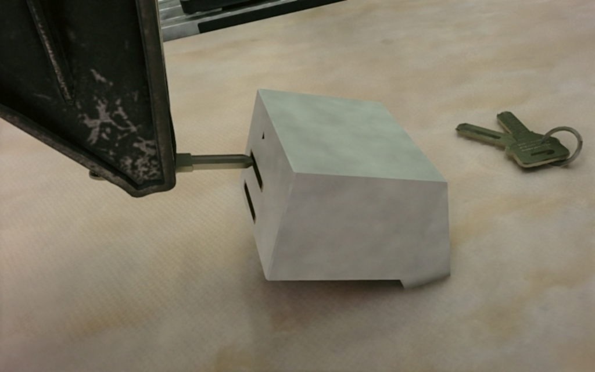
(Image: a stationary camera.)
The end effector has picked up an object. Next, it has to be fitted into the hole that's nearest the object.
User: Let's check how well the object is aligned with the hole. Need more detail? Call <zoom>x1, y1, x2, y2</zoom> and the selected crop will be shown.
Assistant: <zoom>170, 110, 290, 230</zoom>
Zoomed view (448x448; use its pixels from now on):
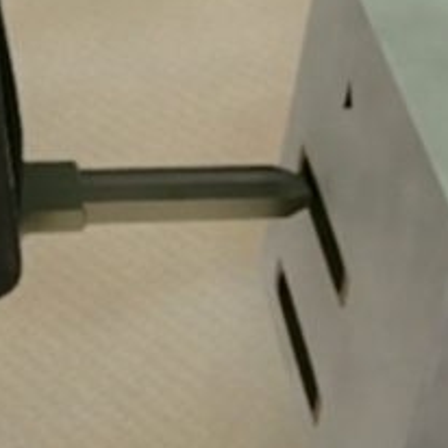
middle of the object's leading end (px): [307, 189]
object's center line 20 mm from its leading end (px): [57, 196]
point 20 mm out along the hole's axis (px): [72, 207]
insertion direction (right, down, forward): [0.95, 0.05, 0.32]
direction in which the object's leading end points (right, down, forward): [0.96, -0.04, 0.26]
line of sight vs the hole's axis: 76°
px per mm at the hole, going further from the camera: 3.1
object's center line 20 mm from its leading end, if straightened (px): [58, 173]
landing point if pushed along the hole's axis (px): [319, 190]
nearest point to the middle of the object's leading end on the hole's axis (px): [309, 222]
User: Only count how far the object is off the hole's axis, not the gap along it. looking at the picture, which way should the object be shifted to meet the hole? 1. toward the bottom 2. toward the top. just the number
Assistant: 1
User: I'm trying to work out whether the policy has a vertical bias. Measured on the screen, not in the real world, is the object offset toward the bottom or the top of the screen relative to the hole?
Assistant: Top
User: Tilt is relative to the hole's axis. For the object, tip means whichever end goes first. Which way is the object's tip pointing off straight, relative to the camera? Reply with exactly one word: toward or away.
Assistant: toward
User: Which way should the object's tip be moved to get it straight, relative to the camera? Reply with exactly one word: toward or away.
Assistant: away
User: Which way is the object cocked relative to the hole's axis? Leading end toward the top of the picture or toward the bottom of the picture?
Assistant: up
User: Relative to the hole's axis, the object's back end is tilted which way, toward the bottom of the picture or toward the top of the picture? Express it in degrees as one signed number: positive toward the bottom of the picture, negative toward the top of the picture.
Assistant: 5
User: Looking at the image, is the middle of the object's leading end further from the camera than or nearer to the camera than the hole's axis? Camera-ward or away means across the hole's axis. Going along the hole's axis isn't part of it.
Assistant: further
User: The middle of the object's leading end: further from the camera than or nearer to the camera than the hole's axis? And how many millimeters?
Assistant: further, 1 mm
